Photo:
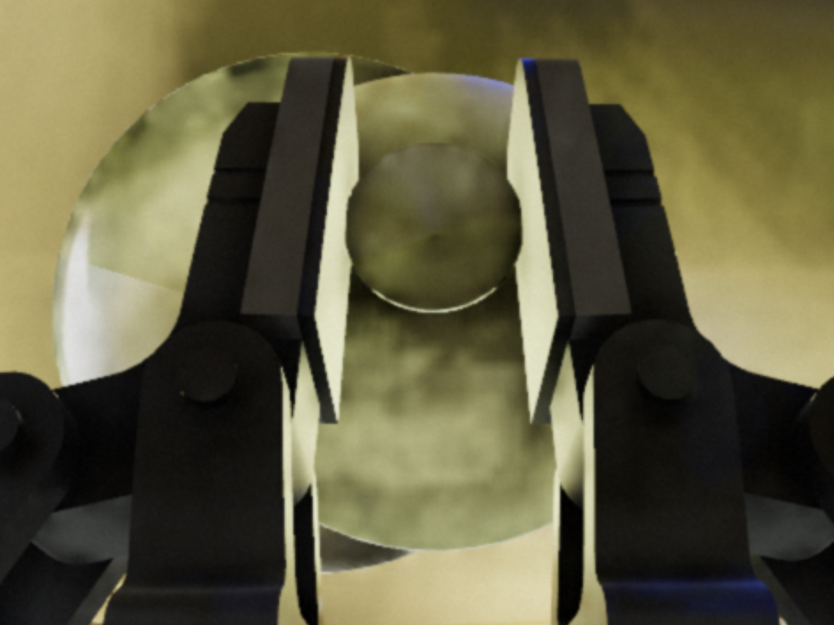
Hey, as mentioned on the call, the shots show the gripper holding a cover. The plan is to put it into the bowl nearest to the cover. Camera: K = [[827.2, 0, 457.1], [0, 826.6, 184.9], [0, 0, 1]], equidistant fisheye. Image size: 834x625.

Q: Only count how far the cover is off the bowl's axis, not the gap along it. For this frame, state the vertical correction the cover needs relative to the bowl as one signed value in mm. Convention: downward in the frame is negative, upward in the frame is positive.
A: -1.2 mm

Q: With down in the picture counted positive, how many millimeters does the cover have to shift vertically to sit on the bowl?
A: 1.2 mm

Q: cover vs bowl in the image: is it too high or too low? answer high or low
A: high

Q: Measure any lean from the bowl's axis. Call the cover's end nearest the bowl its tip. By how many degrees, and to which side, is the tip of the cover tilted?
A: 4° to the right

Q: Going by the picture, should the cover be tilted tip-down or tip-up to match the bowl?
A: tip-up

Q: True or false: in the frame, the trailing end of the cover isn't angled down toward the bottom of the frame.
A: True

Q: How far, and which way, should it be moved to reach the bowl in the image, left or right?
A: 21.5 mm left

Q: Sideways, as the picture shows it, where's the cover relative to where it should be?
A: Too far right

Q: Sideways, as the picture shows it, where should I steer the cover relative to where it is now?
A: Further left
